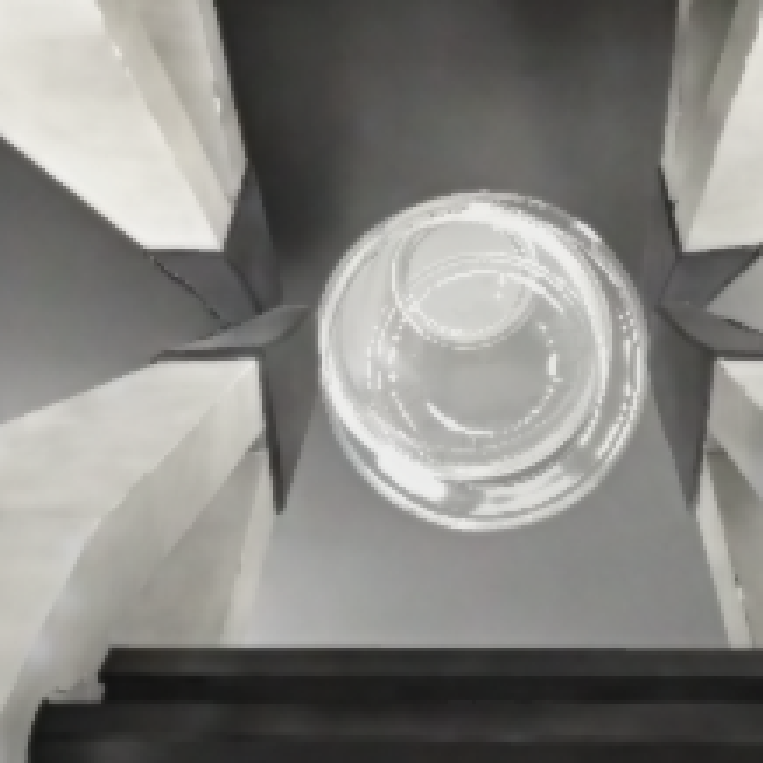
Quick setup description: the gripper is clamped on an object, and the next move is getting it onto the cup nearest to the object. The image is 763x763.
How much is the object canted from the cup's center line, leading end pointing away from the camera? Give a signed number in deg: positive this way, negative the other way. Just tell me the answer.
13
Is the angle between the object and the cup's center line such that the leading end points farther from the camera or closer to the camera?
Farther
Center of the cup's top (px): (464, 346)
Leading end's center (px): (484, 360)
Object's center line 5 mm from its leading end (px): (484, 365)
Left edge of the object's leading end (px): (315, 361)
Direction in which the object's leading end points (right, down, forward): [0.00, -0.01, 1.00]
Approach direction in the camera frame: [-0.01, -0.23, 0.97]
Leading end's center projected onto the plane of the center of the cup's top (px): (484, 346)
